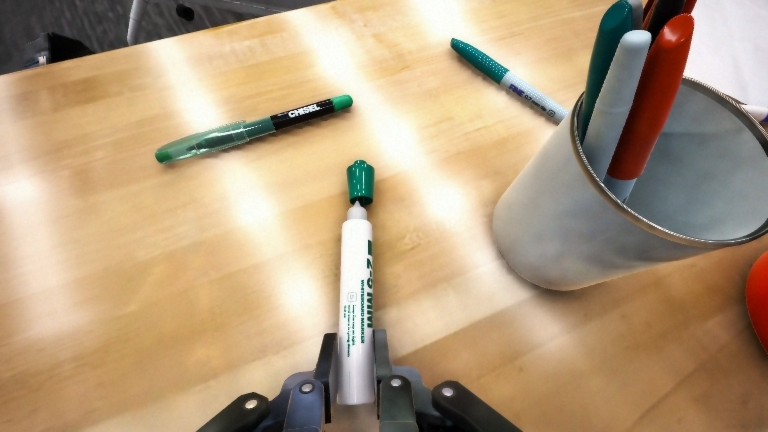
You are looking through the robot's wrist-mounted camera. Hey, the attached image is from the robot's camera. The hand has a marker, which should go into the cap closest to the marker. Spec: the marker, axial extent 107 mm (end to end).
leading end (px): [357, 200]
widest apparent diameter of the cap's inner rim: 22 px
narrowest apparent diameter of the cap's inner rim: 10 px
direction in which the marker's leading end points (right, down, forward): [-0.03, -0.92, 0.40]
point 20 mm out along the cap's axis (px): [362, 231]
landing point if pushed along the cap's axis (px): [357, 200]

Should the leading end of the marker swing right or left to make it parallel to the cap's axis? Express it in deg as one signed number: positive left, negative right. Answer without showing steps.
+1

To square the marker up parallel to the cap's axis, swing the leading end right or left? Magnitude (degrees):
left, 1 degree
